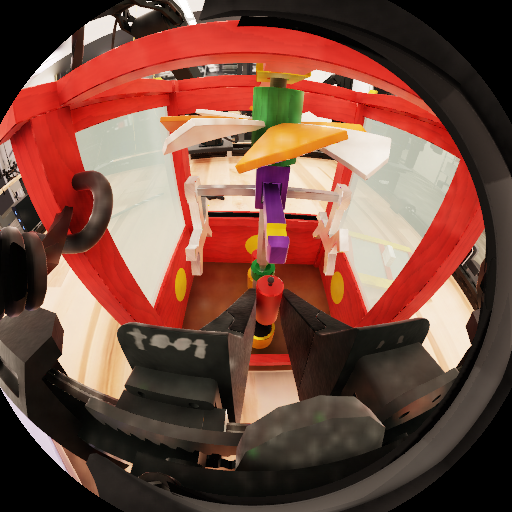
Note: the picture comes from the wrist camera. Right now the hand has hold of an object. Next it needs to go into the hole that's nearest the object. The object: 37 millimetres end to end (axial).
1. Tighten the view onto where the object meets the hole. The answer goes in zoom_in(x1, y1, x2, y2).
zoom_in(220, 230, 330, 340)
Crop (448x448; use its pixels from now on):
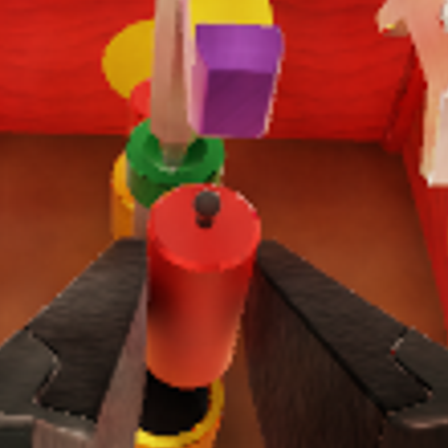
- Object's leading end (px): (186, 350)
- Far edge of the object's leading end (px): (192, 312)
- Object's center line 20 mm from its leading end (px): (197, 277)
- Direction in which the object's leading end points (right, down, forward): [-0.03, 0.73, 0.68]
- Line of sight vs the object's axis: 30 degrees
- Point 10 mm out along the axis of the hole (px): (168, 368)
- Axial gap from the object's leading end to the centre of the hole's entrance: 12.9 mm
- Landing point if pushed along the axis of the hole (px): (181, 385)
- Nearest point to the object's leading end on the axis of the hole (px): (169, 359)
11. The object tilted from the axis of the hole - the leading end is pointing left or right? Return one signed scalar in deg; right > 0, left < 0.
1
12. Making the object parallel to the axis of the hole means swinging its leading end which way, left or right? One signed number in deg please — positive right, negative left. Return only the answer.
-1
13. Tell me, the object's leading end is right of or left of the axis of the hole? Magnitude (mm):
2.4 mm right
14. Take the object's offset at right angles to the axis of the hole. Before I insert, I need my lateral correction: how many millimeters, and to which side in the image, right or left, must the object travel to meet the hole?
2.4 mm, left
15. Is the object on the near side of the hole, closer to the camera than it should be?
No
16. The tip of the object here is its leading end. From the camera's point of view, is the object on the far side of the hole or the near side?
The far side
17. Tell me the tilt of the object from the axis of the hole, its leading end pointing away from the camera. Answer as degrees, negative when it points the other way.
-2
